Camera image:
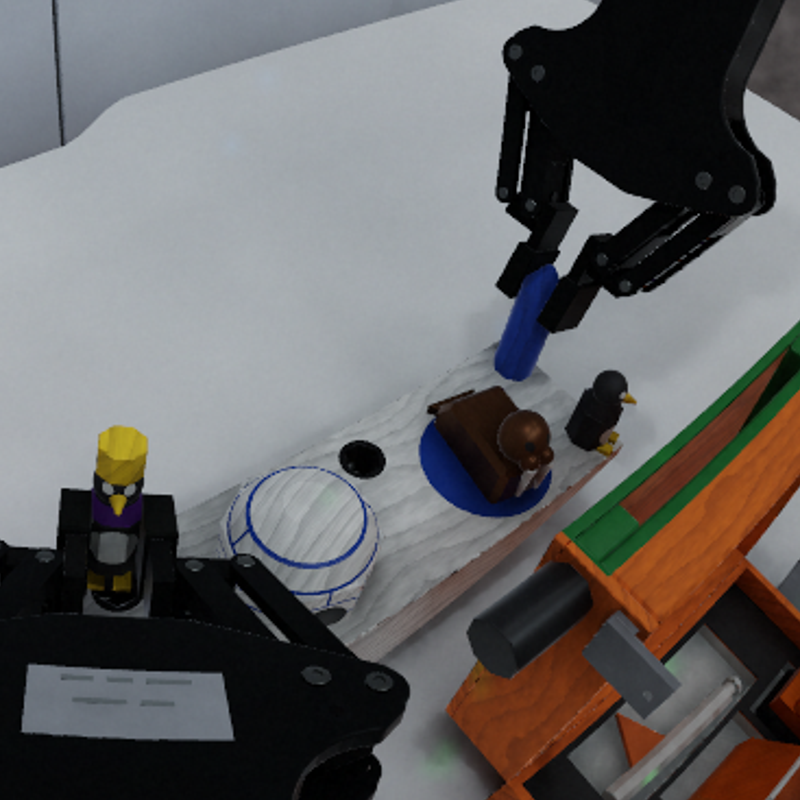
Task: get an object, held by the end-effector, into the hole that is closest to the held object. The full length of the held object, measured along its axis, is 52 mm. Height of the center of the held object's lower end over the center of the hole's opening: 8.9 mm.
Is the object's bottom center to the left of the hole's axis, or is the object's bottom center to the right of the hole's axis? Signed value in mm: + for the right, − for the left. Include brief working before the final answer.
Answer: Bottom at x=104, y=591, hole at x=118, y=588
Gap along the axis ≈ 8.9 mm
Pushed straight in, it lands at x=106, y=607
Its miss has a component of 13.2 px to the left
Scale that way ≈ 3.95 px/mm
Offset = 13.2 / 3.95 = 3.3 mm
=> -3.3
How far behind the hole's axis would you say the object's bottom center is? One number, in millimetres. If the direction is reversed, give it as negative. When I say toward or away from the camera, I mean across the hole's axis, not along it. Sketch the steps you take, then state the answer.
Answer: Bottom at x=104, y=591, hole at x=118, y=588
Gap along the axis ≈ 8.9 mm
Pushed straight in, it lands at x=106, y=607
Its miss has a component of 18.3 px toward the viewer
Scale that way ≈ 3.43 px/mm
Offset = 18.3 / 3.43 = 5.3 mm
=> -5.3
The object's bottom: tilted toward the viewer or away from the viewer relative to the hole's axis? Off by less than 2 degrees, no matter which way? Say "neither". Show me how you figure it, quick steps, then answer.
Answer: If it were straight, the object would be seen about 27° from end-on
It's seen about 37° from end-on
Its rear end leans 37 - 27 = 10° away from the viewer, so its bottom points toward the viewer
=> Toward
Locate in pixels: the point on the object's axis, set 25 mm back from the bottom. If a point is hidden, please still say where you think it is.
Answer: x=112, y=526
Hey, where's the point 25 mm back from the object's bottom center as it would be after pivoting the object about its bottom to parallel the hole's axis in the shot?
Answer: x=99, y=540
